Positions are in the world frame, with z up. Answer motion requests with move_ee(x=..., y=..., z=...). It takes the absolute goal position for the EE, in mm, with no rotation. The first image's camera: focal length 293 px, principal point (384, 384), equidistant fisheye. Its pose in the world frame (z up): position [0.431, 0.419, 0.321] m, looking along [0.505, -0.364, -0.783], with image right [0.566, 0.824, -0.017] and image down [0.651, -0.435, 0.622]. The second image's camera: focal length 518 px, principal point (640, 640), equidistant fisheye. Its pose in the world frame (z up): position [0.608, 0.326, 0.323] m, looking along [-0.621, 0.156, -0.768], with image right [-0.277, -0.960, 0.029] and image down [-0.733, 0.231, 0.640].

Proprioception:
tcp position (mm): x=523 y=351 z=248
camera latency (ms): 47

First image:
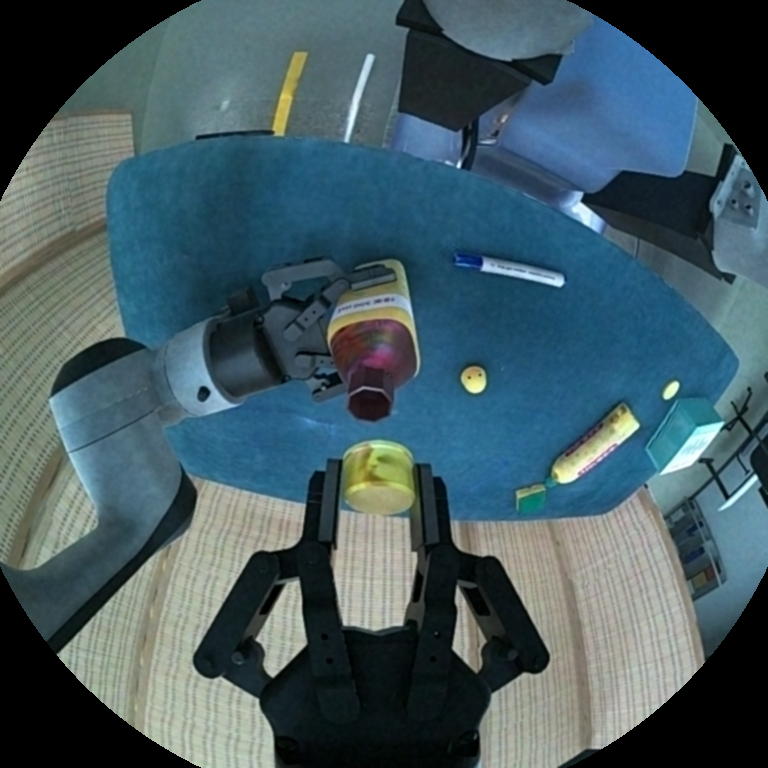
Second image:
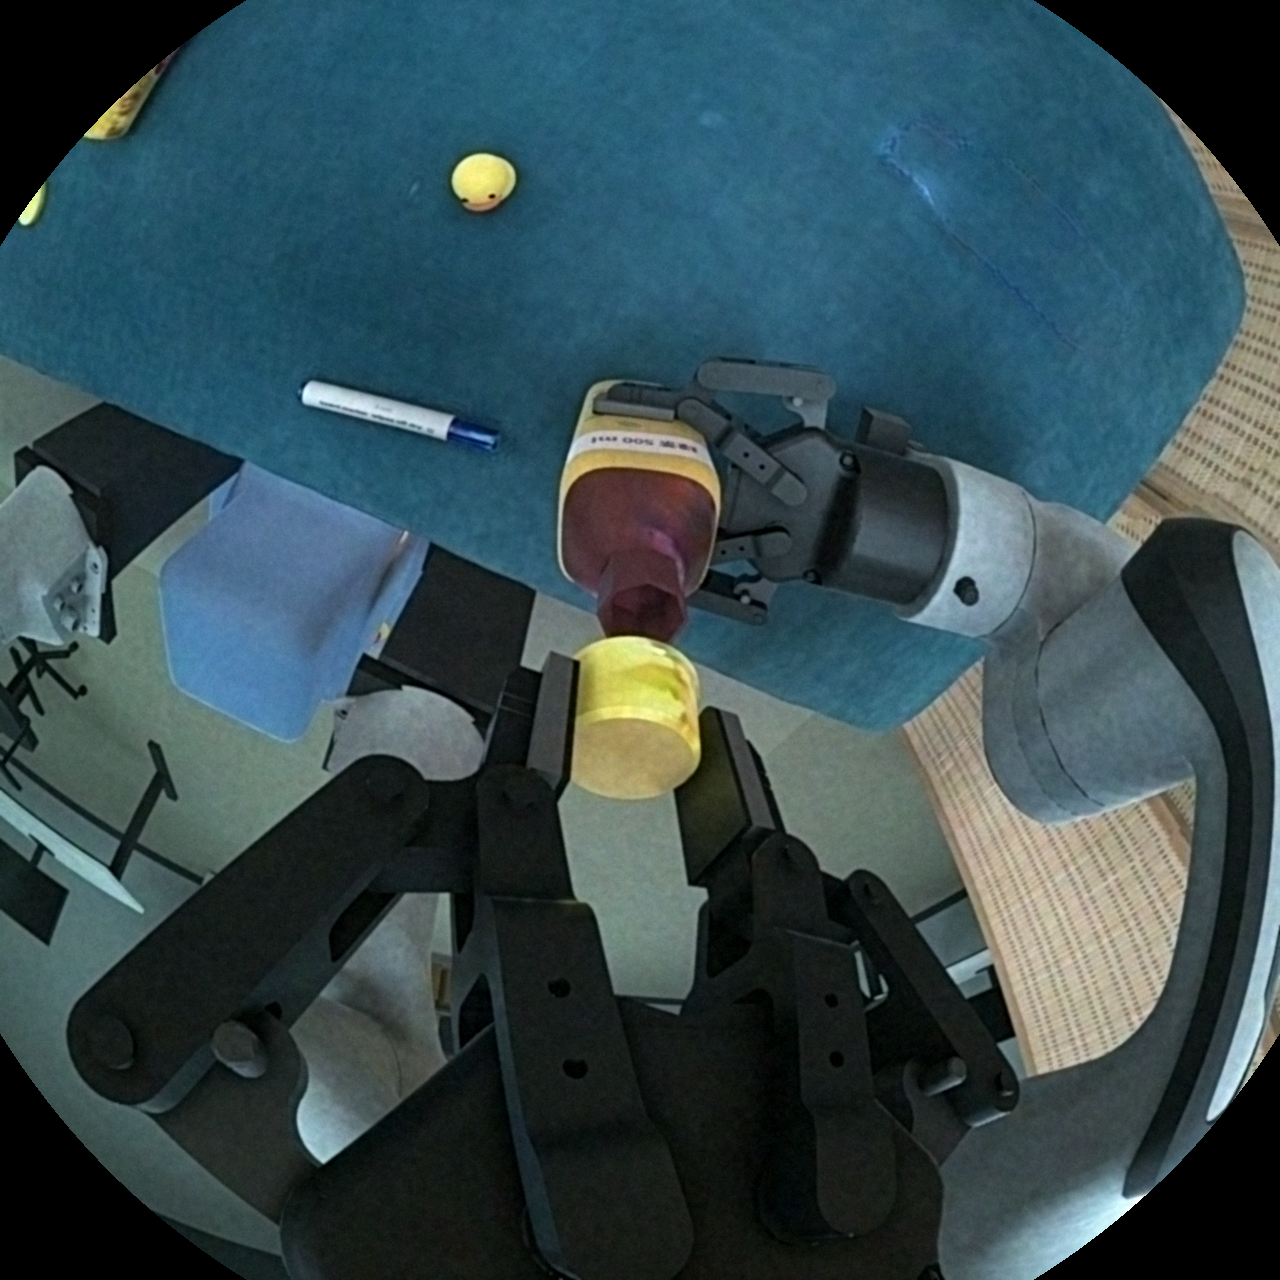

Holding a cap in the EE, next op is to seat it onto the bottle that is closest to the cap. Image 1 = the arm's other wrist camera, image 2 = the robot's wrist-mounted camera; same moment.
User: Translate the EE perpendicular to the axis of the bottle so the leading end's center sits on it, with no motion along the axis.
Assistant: move_ee(x=517, y=348, z=248)
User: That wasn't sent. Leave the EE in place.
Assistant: move_ee(x=523, y=351, z=248)
